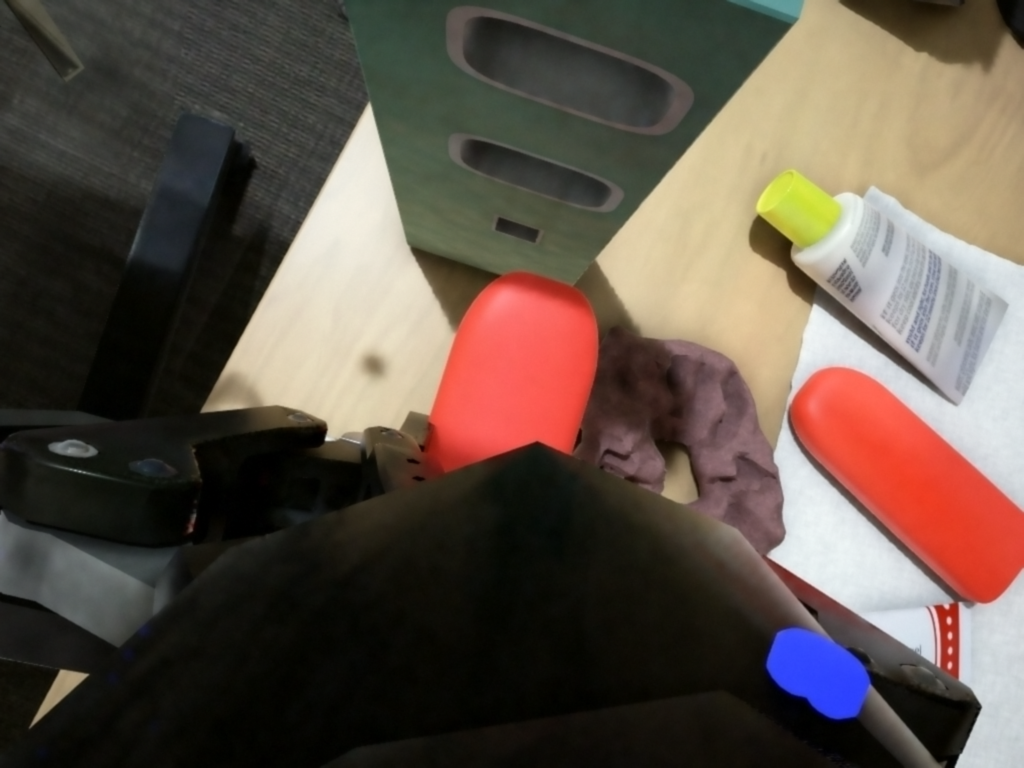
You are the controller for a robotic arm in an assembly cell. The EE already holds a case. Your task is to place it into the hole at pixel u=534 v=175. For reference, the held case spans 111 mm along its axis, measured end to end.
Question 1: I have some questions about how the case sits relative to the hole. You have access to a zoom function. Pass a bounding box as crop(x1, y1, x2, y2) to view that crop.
crop(310, 50, 750, 490)
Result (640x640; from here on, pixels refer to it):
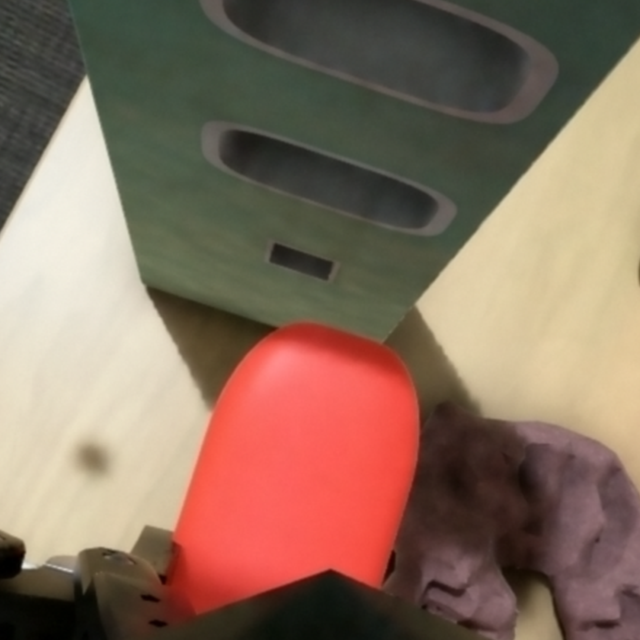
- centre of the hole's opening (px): [326, 182]
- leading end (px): [347, 332]
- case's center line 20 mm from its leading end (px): [314, 437]
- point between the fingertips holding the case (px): [258, 608]
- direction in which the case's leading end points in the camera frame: [0.29, -0.95, -0.14]
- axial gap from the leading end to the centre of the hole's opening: 20.2 mm
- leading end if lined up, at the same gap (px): [292, 293]
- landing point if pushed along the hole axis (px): [378, 229]
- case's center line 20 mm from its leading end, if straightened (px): [315, 436]

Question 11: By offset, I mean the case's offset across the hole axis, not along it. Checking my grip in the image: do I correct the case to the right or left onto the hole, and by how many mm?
Left, 11.1 mm

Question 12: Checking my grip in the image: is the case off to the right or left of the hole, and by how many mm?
Right, 11.1 mm

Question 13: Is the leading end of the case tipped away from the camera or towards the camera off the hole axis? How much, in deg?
13° towards

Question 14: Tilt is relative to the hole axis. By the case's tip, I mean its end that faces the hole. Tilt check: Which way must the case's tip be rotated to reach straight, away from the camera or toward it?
The tip must be rotated 13° away from the camera.

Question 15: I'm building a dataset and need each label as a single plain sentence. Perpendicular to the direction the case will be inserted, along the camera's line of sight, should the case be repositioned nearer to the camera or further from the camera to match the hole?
It should be repositioned nearer to the camera.

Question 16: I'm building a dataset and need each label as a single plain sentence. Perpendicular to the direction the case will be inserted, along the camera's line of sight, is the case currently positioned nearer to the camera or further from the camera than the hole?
It is positioned further from the camera.
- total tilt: 13°
